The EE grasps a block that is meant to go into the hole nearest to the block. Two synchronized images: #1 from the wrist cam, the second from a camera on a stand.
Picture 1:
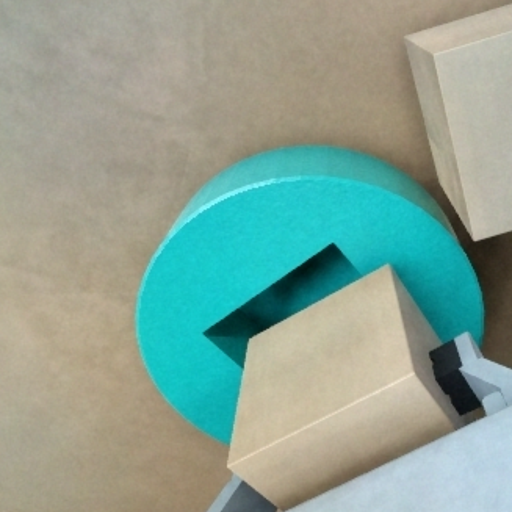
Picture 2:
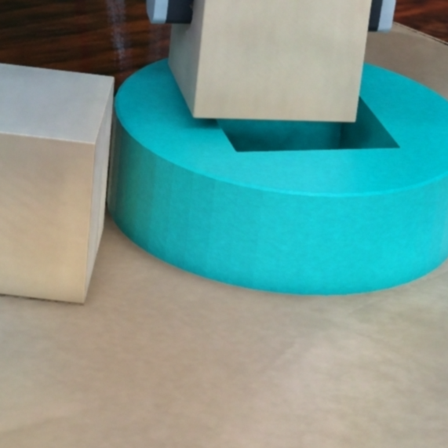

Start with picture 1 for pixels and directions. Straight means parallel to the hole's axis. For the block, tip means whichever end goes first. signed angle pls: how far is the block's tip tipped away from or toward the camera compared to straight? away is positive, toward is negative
-3°
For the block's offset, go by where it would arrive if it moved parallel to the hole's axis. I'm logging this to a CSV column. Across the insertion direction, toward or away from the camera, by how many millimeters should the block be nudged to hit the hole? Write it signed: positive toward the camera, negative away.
3.0
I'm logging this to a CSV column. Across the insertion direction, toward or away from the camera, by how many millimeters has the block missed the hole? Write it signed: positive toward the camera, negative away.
-3.0
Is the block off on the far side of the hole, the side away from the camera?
Yes
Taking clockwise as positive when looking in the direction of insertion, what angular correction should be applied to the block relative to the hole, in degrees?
-5°
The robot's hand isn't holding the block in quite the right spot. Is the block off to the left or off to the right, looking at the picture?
It's off to the right.
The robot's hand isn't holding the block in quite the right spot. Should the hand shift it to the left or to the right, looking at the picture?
It should shift it to the left.
